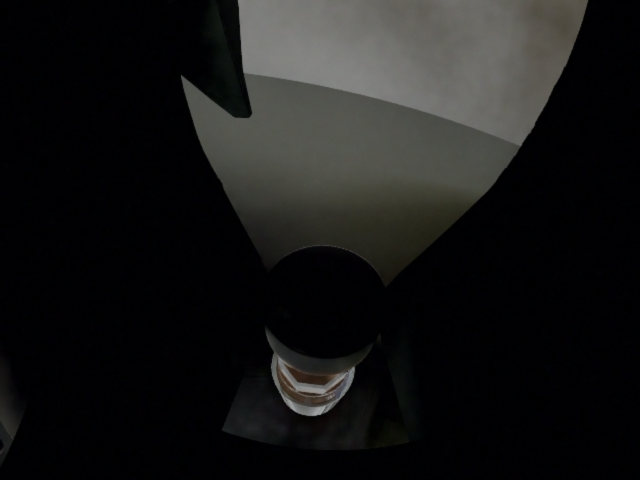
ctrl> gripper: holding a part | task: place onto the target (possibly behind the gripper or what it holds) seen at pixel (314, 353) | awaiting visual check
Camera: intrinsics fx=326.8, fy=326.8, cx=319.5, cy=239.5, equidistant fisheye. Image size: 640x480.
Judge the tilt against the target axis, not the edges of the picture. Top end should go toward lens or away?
toward

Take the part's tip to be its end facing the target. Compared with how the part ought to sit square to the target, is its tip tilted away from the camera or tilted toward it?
Toward it

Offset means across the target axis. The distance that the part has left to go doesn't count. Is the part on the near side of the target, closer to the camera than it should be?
No

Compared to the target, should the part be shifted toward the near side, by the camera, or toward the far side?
Toward the near side, 2.1 mm.

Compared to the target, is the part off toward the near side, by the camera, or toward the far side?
Toward the far side, 2.1 mm.
